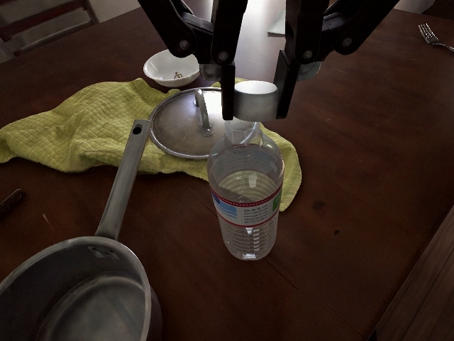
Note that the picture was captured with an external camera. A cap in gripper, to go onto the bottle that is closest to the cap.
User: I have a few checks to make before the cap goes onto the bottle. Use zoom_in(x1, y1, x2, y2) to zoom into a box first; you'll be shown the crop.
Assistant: zoom_in(200, 70, 300, 170)
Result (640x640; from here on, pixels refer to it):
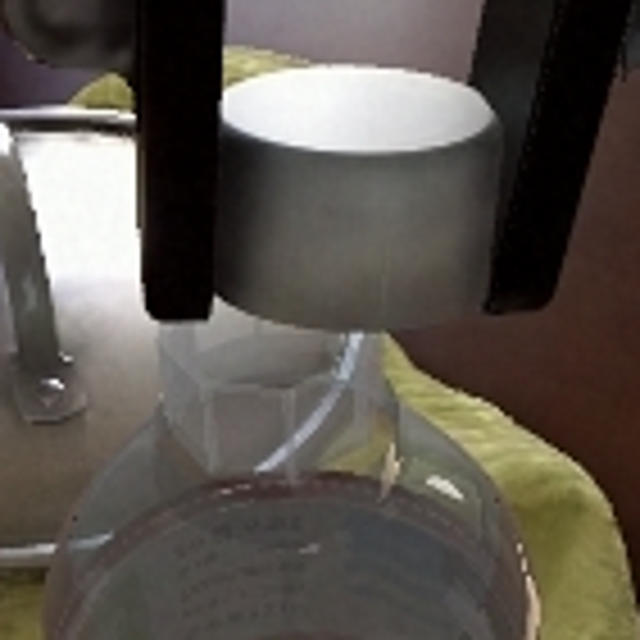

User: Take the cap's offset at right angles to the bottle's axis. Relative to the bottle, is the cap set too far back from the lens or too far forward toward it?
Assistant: Too far forward toward the lens, 2.8 mm.

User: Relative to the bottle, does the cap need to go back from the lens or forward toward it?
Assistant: Back from the lens, 2.8 mm.

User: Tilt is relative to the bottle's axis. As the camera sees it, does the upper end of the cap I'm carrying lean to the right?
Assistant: Yes

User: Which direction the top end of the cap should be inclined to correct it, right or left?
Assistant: It should be inclined to the left.

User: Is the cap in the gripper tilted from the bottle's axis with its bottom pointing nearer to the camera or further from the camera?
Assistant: Nearer

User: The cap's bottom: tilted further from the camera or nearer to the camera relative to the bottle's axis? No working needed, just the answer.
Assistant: Nearer
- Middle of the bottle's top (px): [269, 321]
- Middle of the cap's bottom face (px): [345, 272]
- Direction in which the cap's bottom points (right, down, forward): [0.00, 0.82, 0.57]
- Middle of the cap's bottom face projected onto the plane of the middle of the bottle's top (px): [346, 334]
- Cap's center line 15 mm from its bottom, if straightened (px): [344, 145]
